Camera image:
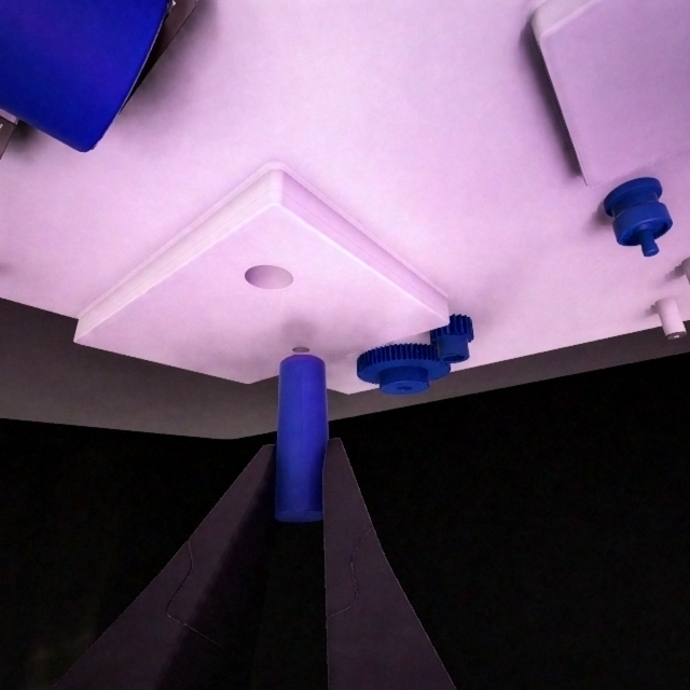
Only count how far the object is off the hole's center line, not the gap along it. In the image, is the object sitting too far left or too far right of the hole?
Right

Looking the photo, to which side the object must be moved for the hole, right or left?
Left

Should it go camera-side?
Yes.

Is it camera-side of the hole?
No.

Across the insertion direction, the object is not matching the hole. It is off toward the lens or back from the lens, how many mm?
Back from the lens, 7 mm.

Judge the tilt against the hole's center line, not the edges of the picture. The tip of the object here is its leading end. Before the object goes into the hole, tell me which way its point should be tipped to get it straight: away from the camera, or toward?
Toward

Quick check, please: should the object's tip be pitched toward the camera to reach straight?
Yes

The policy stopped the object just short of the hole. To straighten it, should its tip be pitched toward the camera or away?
Its tip should be pitched toward the camera.
